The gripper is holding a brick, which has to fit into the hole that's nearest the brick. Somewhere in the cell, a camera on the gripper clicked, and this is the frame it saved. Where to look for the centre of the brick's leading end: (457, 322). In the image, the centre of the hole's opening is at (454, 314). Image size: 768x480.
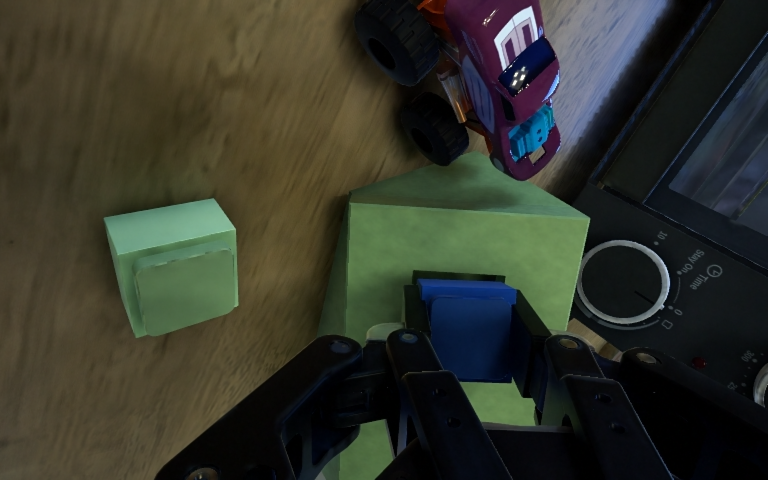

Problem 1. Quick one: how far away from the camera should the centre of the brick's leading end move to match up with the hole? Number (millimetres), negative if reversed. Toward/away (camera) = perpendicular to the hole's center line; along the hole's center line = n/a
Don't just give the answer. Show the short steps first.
Leading end at (457, 322), hole at (454, 314)
Gap along the axis ≈ 6.3 mm
Pushed straight in, it lands at (454, 314)
Its miss has a component of 0.2 px towards the camera
Scale that way ≈ 2.27 px/mm
Offset = 0.2 / 2.27 = 0.1 mm
Final answer: 0.1

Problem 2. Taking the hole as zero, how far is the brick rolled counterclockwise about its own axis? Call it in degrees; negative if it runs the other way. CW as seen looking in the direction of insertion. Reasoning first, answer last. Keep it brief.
Across its leading end, its midline runs from (414, 320) to (499, 323)
Matched to the hole, that would run from (415, 319) to (499, 324)
So it's rolled about 1° counterclockwise
Final answer: 1

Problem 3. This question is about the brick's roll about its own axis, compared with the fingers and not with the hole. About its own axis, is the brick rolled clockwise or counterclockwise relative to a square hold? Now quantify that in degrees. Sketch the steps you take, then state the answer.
Across its leading end, its midline runs from (414, 320) to (499, 323)
Square in the fingers, that would run from (414, 320) to (499, 323)
So it's rolled about 0°
Final answer: 0 deg

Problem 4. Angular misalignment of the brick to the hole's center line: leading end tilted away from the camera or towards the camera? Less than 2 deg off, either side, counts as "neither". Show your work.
If it were straight, the brick would be seen about 30° from end-on
It's seen about 16° from end-on
Its rear end leans 30 - 16 = 14° towards the camera, so its leading end points away from the camera
Final answer: away

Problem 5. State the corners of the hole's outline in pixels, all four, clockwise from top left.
(412, 269), (505, 275), (492, 357), (405, 351)

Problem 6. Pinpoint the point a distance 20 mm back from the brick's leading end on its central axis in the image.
(467, 335)

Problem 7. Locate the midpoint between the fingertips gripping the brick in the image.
(458, 310)

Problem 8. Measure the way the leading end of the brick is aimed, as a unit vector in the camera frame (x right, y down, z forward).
[-0.01, -0.04, 1.00]

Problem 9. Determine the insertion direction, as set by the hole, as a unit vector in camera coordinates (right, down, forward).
[0.00, -0.31, 0.95]

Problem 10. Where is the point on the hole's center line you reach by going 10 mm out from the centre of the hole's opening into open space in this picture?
(458, 327)

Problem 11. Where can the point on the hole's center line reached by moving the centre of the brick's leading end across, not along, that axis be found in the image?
(456, 322)

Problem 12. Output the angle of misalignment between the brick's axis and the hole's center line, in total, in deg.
16 deg
